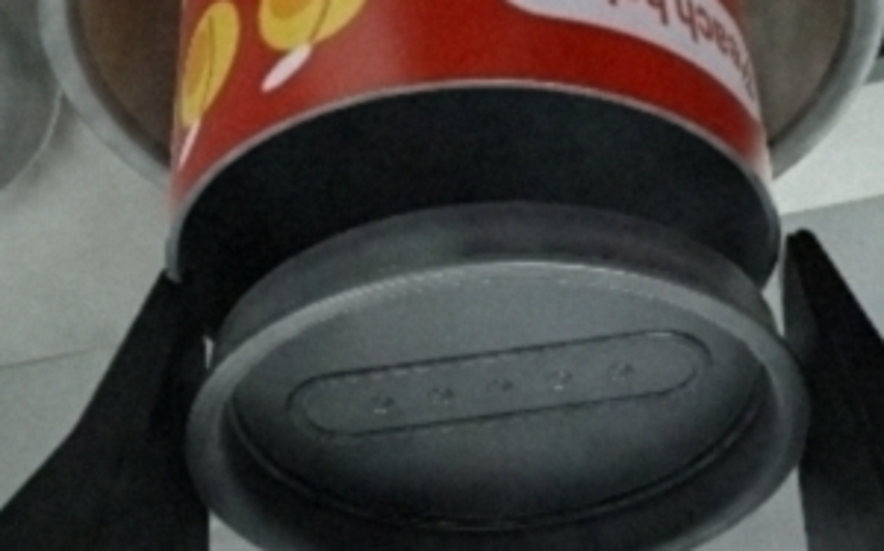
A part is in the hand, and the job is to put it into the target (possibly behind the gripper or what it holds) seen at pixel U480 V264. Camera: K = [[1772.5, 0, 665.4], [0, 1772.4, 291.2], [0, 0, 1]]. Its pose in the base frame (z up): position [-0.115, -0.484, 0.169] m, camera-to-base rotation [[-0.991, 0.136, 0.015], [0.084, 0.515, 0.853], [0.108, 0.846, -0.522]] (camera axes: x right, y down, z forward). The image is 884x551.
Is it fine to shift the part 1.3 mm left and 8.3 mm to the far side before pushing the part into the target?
Not yet. That move goes the wrong way. Tilt the part's back end 5° to the far side, pivoting on its leading end. Shift the part 1.3 mm left and 8.3 mm to the near side. Then slide it straight in.
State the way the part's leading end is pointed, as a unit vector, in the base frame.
[0.00, 0.08, -1.00]
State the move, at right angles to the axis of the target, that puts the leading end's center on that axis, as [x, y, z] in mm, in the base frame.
[0.2, -8.4, 0.0]
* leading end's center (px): [499, 375]
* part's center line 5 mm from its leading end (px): [501, 414]
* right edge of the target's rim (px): [769, 246]
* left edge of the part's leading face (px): [211, 393]
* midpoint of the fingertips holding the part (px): [505, 290]
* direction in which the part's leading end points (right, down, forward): [-0.10, -0.80, 0.59]
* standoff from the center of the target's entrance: 9.0 mm
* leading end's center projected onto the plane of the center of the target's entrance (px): [494, 304]
